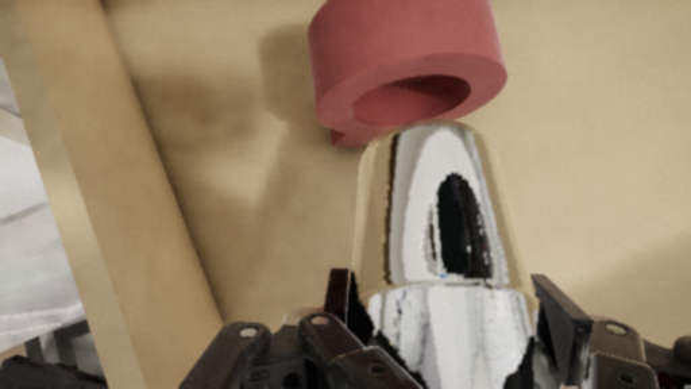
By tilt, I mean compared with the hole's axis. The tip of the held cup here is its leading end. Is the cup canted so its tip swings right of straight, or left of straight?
Right

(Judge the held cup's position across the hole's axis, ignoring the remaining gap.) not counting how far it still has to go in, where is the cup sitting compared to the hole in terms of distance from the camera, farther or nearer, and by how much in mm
nearer, 20.2 mm

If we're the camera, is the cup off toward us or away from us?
toward us

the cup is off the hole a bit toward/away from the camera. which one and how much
toward, 20.2 mm

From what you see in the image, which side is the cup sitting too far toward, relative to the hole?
The right

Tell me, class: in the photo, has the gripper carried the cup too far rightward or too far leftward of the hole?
It has carried it too far rightward.

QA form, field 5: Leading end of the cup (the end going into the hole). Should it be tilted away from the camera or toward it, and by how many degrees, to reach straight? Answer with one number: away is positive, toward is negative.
-22°

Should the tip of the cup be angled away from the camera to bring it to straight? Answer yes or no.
no

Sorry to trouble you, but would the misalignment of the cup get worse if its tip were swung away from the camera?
Yes
